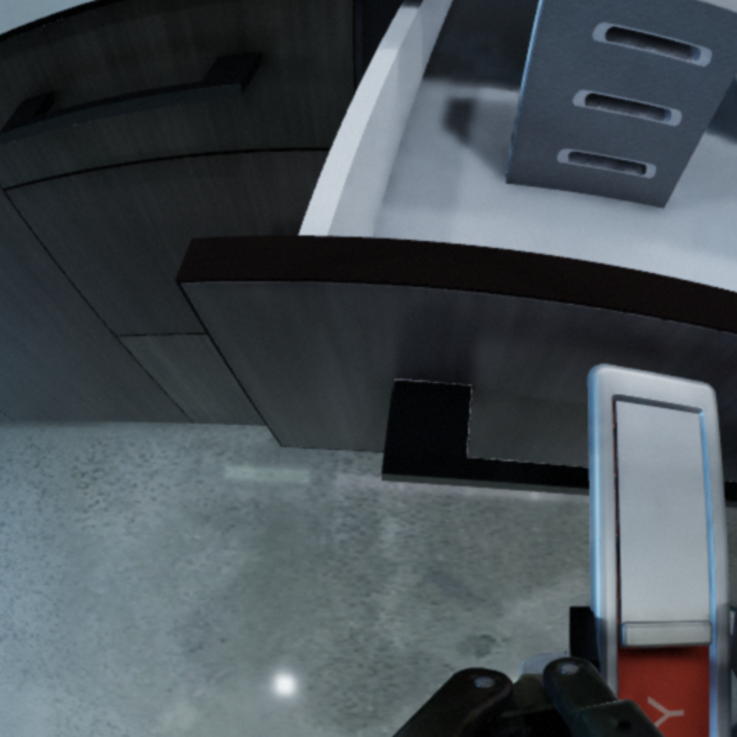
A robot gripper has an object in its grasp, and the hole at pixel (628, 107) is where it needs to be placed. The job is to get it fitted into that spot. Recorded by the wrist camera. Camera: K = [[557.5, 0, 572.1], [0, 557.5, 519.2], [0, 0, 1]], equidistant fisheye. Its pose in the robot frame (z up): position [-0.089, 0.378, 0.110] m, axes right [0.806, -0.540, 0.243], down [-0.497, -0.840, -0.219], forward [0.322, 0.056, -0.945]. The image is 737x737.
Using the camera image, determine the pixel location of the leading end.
x=654, y=373
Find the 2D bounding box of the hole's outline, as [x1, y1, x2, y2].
[584, 93, 671, 121]
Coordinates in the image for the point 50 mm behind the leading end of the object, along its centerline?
x=661, y=519
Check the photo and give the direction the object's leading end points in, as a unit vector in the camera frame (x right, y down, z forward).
[0.00, -0.98, 0.20]
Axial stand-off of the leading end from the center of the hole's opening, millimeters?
187 mm
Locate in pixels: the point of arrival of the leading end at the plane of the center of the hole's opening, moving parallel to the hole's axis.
x=625, y=73
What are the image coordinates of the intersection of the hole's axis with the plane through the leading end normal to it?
x=654, y=403
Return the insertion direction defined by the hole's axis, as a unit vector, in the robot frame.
[0.56, 0.83, 0.00]
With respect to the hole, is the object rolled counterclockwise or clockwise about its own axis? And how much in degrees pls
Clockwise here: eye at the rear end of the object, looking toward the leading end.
Clockwise, 6.7 deg
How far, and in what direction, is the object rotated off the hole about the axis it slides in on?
6.7 degrees clockwise
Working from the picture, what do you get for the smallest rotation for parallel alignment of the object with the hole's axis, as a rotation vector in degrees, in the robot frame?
[-1, 1, -1]
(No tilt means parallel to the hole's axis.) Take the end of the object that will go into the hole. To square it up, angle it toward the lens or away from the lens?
Away from the lens
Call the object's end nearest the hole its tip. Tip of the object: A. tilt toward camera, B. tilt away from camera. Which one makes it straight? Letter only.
B
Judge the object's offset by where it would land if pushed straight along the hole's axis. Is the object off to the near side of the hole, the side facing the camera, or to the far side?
near
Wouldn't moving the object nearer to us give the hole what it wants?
No
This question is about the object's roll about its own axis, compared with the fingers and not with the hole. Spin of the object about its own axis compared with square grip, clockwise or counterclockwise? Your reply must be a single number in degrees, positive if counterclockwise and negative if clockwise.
-17.2
